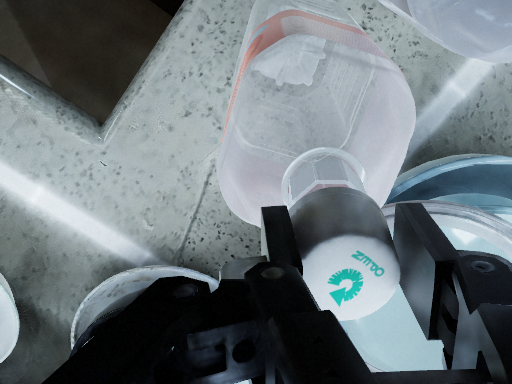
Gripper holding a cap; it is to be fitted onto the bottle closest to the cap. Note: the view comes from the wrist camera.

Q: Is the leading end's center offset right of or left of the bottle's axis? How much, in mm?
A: 0.3 mm left

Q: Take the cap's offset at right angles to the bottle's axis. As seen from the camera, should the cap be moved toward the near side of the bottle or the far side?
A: far

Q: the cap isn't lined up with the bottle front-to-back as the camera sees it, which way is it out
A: forward, toward the camera

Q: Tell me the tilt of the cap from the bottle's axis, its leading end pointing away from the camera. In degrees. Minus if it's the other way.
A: -5

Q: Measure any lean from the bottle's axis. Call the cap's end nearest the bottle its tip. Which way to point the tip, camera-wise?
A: Away from the camera.

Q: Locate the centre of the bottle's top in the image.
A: (329, 215)

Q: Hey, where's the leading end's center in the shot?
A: (332, 233)

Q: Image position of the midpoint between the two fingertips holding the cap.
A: (338, 235)

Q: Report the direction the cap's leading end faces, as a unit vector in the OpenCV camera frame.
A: [-0.04, -0.48, 0.87]

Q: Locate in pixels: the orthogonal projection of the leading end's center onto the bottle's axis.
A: (336, 245)

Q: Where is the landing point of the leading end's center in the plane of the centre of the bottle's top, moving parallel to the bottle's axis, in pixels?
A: (326, 204)
